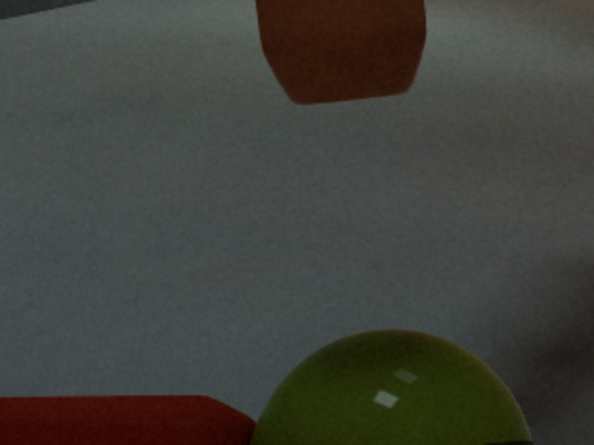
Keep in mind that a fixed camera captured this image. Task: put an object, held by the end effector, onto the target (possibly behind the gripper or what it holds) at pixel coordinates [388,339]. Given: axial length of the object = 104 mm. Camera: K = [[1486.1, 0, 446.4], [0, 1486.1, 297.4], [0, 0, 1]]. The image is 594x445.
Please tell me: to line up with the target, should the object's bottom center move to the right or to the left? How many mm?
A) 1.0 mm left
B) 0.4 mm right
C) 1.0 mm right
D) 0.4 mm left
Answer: C
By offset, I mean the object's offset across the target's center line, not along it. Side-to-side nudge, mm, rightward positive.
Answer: 1.0 mm
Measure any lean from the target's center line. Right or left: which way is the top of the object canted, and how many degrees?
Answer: Left, 5 degrees
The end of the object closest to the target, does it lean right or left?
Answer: It leans right.
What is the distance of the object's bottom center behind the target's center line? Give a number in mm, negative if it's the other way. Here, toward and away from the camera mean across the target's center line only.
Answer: -8.2
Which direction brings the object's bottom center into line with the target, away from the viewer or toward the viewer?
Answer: Away
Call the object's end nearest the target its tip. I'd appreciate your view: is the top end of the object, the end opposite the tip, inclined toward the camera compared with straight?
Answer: No
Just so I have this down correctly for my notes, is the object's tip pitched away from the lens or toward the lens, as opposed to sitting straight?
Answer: Toward
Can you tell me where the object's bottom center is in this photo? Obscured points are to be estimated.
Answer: (379, 340)
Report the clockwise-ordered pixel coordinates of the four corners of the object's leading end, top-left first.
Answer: (290, 335), (465, 315), (479, 345), (281, 367)
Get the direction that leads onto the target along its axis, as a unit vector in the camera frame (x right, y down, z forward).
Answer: [0.01, 0.94, 0.34]
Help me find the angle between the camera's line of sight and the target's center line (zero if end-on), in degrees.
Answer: 69
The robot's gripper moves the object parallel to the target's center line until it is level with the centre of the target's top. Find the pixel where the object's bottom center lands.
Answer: (380, 365)
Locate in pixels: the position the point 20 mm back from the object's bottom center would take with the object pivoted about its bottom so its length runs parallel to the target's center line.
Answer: (373, 164)
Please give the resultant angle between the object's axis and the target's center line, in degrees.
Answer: 13
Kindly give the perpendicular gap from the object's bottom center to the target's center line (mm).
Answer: 8.2
